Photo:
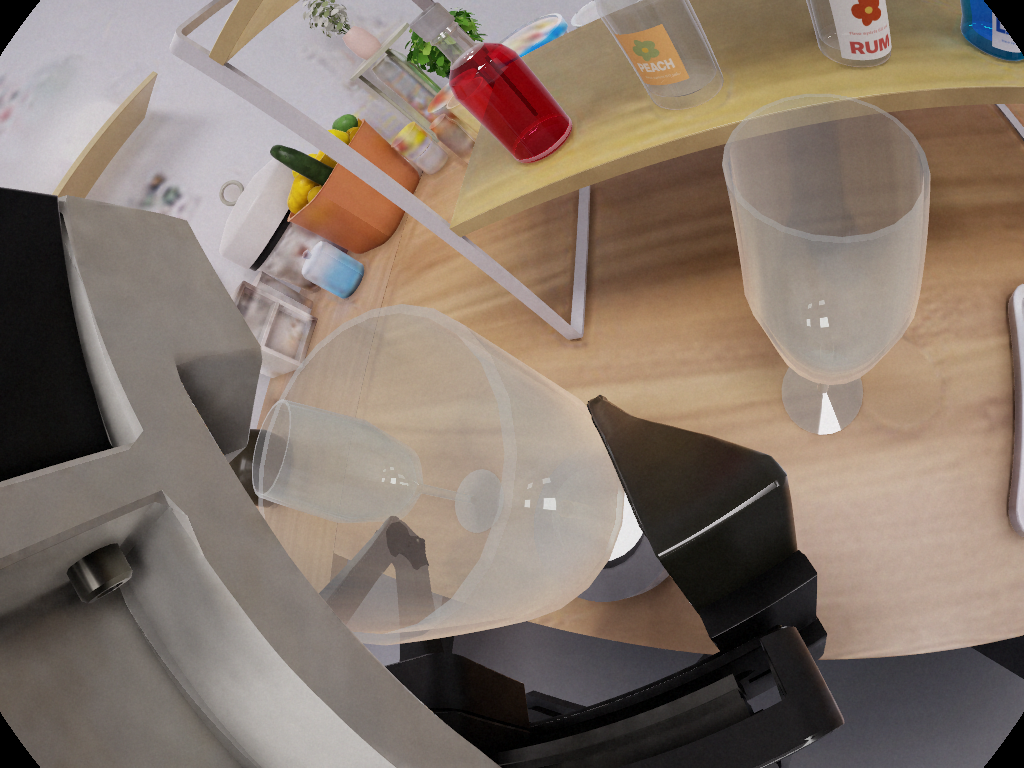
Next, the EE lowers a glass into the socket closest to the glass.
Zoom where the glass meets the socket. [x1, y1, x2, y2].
[180, 240, 700, 760]
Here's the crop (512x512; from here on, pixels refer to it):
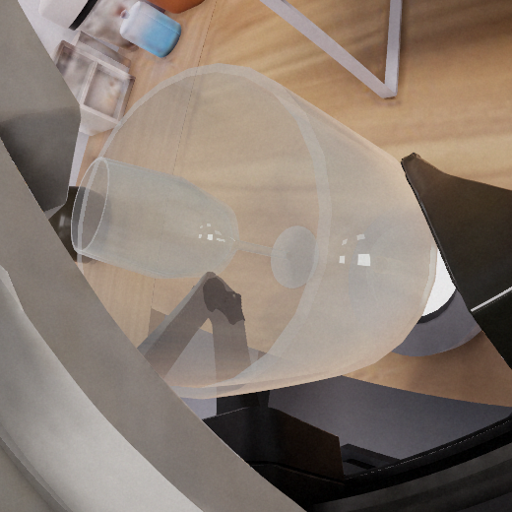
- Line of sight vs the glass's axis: 12°
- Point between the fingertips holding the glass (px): (310, 233)
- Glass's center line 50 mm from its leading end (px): (390, 266)

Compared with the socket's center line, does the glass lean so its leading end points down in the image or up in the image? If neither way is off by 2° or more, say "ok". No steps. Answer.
ok
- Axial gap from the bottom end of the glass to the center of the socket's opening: 27.6 mm

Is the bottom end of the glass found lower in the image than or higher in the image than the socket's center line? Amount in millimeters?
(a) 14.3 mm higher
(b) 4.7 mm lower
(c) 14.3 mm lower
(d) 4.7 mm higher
d
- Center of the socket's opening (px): (414, 277)

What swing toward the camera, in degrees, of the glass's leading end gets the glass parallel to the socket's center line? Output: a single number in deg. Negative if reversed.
14

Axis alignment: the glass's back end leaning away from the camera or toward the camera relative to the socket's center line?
Toward
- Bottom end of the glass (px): (411, 269)
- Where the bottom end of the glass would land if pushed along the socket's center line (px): (429, 272)

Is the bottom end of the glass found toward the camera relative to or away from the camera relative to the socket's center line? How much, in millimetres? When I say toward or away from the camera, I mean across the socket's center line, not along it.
Toward, 10.4 mm

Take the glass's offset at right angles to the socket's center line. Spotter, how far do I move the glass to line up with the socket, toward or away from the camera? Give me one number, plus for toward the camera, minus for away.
-10.4 mm
